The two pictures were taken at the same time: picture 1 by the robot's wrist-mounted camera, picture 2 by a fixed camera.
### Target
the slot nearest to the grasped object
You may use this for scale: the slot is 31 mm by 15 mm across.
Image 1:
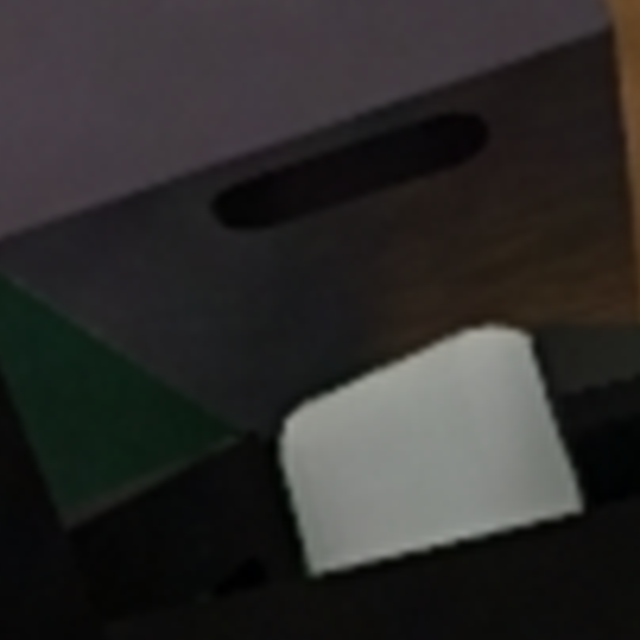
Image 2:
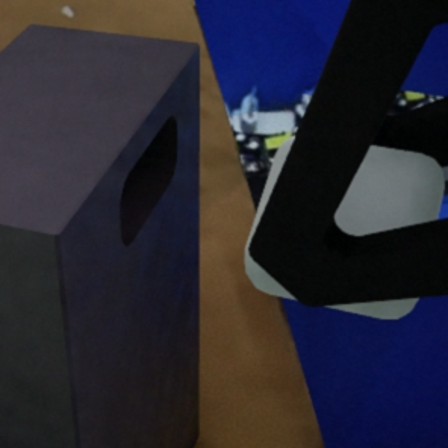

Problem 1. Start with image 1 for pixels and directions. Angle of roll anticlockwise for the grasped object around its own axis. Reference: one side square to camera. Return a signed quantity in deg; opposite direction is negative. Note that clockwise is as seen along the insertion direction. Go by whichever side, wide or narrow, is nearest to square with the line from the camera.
+30

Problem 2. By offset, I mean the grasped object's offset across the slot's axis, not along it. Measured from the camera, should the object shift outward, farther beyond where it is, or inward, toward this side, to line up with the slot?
Inward

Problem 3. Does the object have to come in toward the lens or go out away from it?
in

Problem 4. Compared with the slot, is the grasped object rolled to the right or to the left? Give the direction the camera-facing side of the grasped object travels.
left

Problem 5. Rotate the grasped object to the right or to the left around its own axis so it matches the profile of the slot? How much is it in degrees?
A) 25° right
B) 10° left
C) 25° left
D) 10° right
A

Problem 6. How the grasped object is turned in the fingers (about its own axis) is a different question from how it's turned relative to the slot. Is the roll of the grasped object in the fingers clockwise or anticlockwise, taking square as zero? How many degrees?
anticlockwise, 23°
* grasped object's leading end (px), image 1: (401, 367)
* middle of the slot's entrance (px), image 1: (350, 174)
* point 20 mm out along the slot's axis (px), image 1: (402, 348)
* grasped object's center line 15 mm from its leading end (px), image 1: (446, 513)
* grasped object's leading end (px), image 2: (260, 208)
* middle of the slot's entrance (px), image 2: (150, 179)
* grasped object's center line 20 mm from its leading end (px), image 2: (372, 229)
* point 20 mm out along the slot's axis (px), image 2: (254, 196)
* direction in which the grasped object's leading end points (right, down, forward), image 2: [-0.92, -0.20, 0.34]
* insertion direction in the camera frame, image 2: [-0.92, -0.18, 0.36]
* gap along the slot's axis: 21.4 mm
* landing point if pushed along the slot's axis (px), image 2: (149, 189)
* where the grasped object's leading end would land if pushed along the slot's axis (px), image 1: (346, 181)
